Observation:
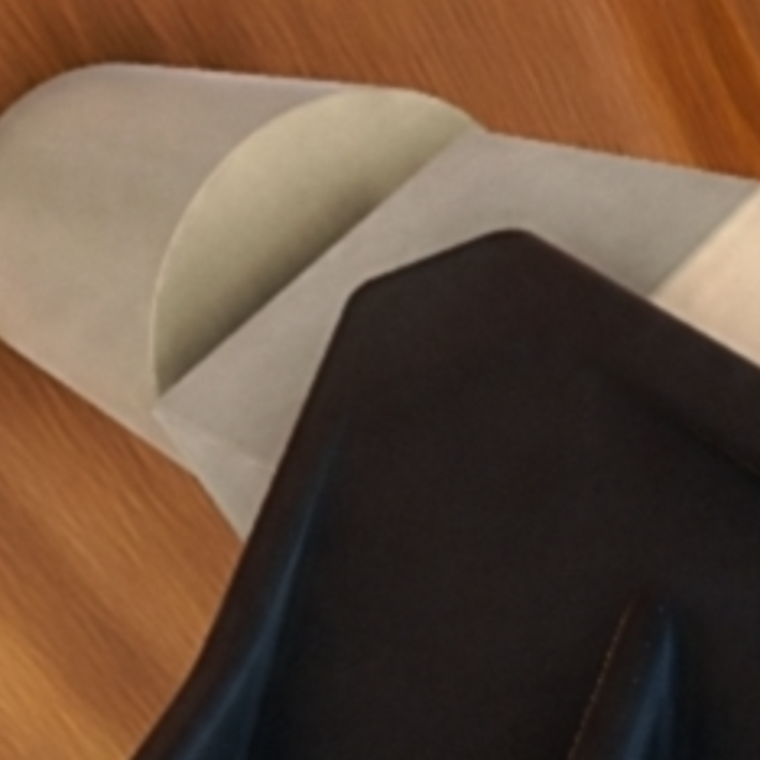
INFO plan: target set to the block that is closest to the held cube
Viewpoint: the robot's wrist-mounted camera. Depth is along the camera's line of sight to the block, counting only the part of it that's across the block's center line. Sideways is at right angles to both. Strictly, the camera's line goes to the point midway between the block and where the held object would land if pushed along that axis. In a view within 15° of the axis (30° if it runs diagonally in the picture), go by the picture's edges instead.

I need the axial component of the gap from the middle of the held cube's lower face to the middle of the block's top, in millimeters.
7
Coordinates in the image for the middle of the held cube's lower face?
(419, 426)
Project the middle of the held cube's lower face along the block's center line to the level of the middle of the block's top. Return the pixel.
(362, 391)
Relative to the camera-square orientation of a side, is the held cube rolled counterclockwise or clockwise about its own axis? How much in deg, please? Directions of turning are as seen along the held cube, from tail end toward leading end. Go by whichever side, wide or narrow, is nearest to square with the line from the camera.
28 degrees clockwise
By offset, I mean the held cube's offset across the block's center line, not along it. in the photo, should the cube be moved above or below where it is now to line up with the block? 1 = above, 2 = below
1
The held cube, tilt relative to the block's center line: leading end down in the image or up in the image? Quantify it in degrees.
5 degrees down
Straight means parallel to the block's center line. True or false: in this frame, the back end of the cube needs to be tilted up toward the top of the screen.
False
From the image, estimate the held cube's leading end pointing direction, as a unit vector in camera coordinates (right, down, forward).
[-0.60, -0.13, 0.79]
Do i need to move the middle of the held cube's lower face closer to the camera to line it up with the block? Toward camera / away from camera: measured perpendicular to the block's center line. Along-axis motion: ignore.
Yes
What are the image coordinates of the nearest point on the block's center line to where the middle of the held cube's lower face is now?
(419, 341)
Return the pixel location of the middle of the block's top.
(361, 310)
